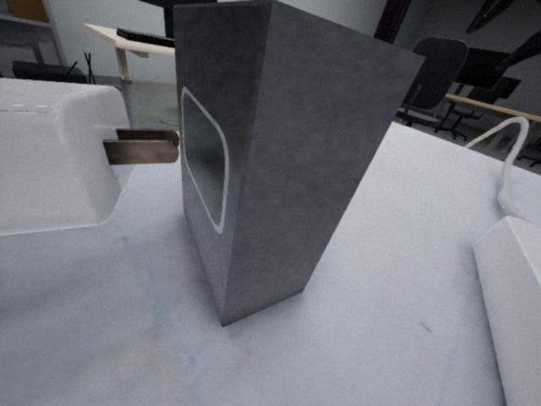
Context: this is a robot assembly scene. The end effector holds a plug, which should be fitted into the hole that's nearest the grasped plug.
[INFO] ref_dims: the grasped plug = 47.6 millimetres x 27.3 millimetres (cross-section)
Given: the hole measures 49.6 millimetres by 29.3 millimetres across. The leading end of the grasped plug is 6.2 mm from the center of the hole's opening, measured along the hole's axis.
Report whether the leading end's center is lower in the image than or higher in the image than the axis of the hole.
higher
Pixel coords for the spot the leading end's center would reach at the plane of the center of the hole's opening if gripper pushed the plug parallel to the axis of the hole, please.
(200, 145)
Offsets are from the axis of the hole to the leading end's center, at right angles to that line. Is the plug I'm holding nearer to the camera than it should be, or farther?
It's nearer than it should be.
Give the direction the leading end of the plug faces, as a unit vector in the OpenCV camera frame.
[0.94, -0.09, 0.33]
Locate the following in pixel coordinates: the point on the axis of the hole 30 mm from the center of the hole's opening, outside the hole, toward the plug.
(82, 157)
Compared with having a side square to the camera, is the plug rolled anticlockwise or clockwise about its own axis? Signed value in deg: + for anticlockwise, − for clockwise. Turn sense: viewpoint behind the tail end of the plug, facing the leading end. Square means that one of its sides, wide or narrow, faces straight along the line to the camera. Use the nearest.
-16
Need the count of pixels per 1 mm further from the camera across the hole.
0.7
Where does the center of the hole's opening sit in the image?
(198, 153)
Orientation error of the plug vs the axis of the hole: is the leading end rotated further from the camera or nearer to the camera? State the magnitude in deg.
11 deg nearer
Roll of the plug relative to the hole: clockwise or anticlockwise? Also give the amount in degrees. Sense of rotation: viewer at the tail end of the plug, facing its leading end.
8 deg anticlockwise
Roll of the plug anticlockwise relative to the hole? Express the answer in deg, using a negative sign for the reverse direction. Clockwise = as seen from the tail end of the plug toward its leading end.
8
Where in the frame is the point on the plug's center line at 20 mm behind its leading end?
(100, 145)
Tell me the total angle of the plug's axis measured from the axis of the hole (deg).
11
